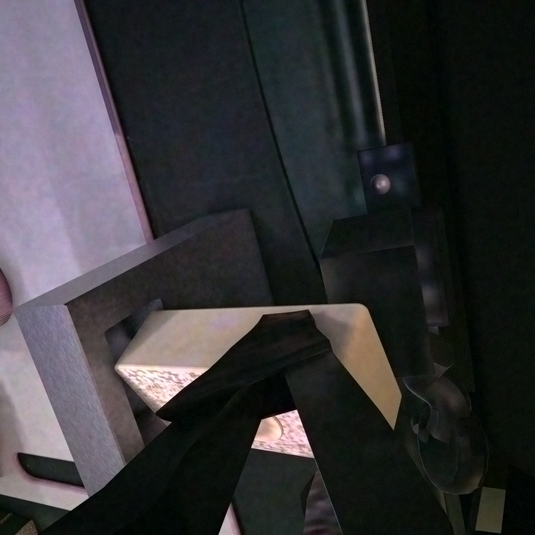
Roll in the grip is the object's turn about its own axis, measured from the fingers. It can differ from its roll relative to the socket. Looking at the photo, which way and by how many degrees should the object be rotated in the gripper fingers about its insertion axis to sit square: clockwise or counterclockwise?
clockwise, 8°
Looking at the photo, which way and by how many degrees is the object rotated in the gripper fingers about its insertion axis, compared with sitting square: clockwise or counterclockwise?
counterclockwise, 8°
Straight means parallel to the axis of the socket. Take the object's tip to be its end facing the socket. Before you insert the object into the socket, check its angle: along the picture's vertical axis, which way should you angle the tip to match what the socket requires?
Down
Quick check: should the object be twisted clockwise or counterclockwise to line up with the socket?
clockwise
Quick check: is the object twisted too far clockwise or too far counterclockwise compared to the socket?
counterclockwise
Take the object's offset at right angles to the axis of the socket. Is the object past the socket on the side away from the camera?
Yes
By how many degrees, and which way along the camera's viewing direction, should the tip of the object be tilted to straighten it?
3° toward the camera
